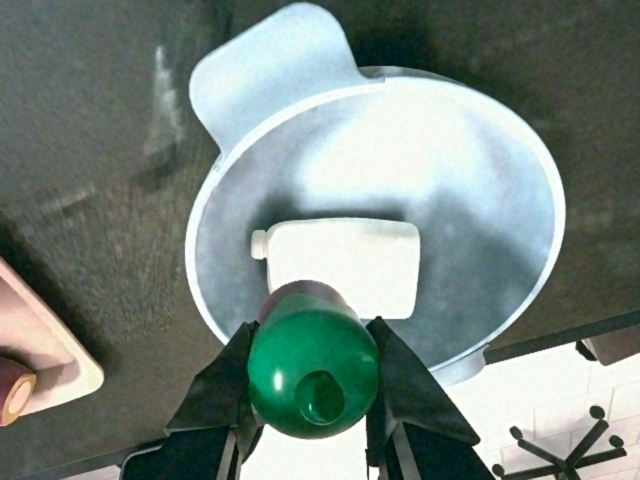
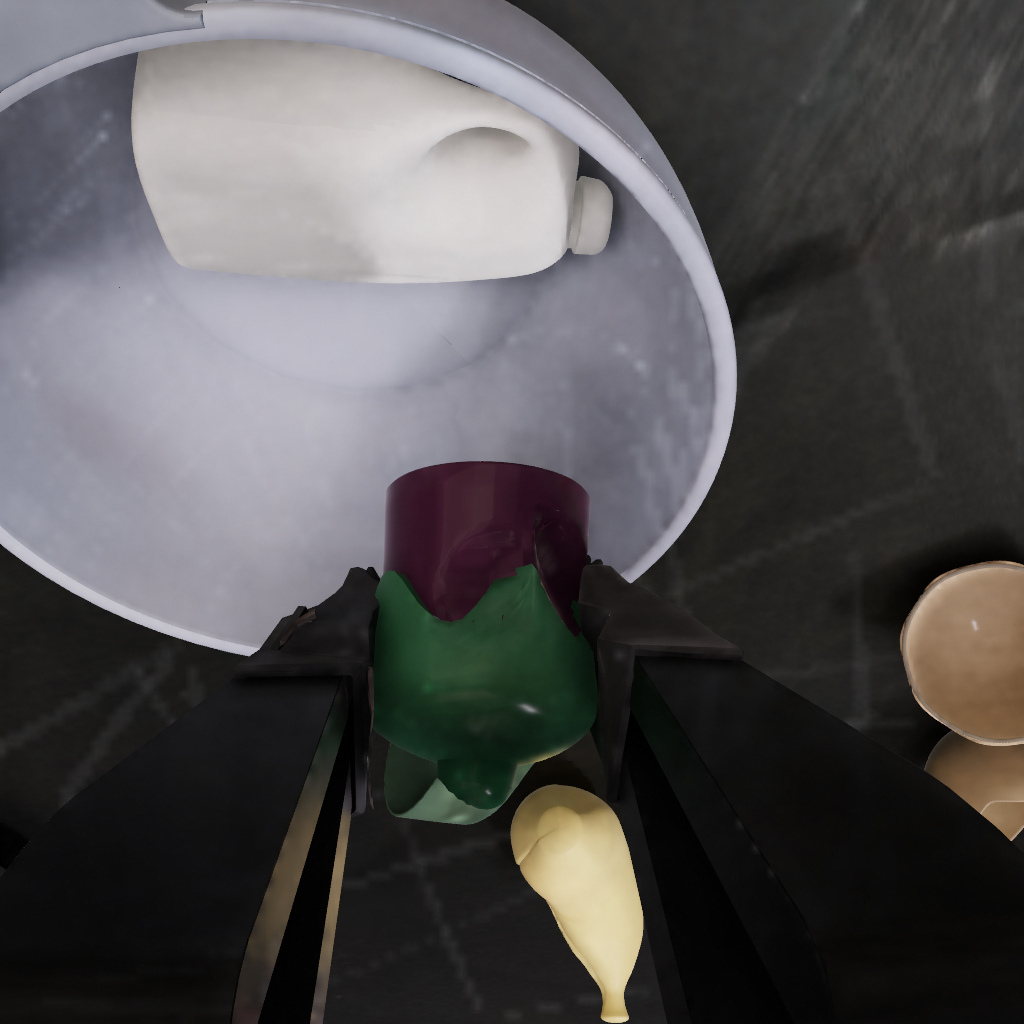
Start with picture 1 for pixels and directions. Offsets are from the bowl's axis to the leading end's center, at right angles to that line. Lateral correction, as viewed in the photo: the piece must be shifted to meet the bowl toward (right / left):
Right

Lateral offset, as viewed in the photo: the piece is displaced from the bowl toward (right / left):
Left

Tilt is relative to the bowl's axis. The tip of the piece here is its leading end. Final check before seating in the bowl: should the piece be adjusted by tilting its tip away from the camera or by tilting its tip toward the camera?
It should be adjusted by tilting its tip 23° toward the camera.

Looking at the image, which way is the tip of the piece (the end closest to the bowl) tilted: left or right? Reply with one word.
left

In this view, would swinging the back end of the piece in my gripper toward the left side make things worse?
No
